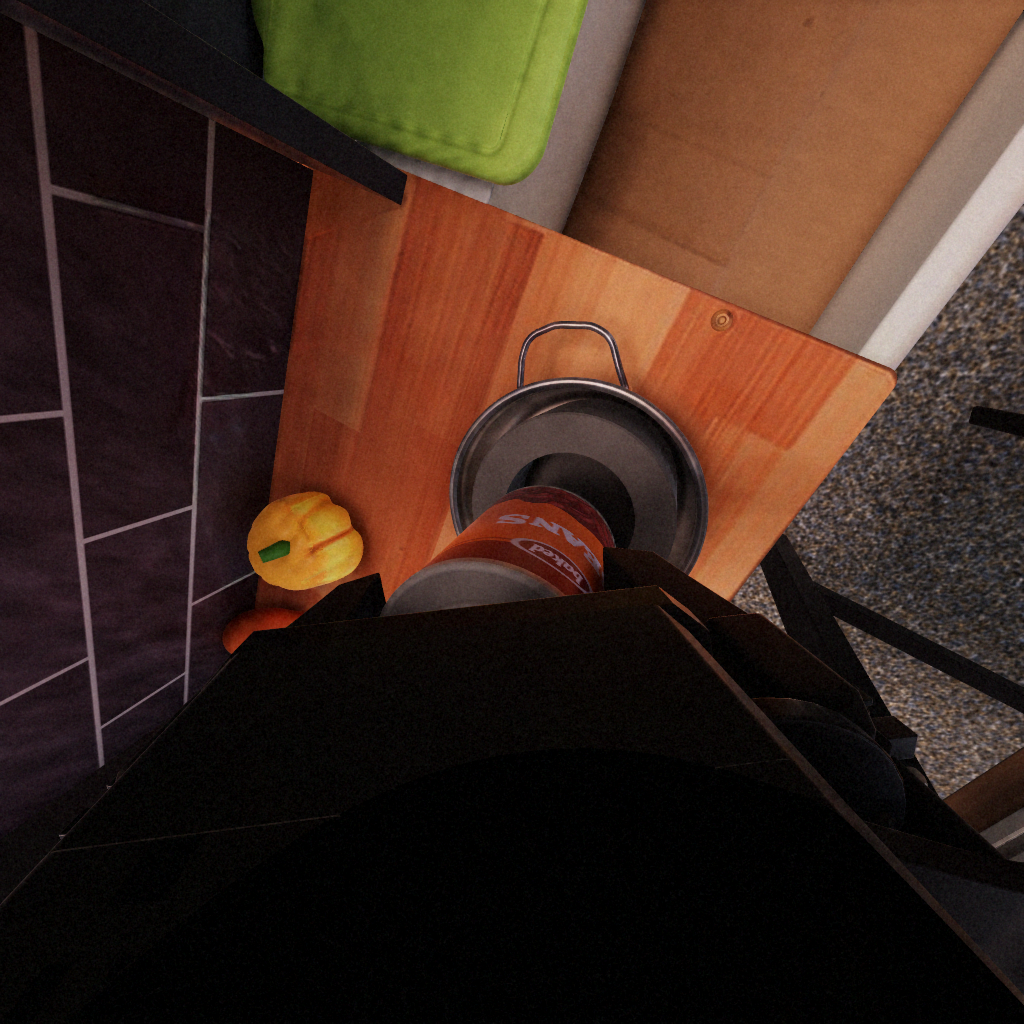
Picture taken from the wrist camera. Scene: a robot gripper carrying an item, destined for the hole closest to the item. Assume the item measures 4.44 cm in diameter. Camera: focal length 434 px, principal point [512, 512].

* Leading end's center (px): [544, 553]
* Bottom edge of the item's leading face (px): [541, 616]
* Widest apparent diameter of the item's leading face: 143 px
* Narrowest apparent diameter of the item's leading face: 129 px
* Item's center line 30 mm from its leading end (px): [521, 597]
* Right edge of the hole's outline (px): [634, 526]
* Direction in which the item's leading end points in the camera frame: [0.25, -0.27, 0.93]
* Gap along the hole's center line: 17.2 mm
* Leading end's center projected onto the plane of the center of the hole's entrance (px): [557, 533]

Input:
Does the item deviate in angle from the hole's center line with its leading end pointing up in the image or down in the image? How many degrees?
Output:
Down, 4°

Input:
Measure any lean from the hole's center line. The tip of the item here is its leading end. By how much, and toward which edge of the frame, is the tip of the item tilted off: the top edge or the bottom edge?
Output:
4° toward the bottom edge

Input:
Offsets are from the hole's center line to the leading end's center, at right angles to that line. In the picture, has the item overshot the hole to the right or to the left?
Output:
It has overshot to the left.

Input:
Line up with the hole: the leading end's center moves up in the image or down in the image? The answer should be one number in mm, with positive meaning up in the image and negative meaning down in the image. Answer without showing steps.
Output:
6.2

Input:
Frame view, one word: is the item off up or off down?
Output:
down

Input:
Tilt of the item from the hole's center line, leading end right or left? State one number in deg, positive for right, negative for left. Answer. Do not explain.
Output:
-5

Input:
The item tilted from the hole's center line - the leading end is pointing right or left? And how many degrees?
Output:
Left, 5°
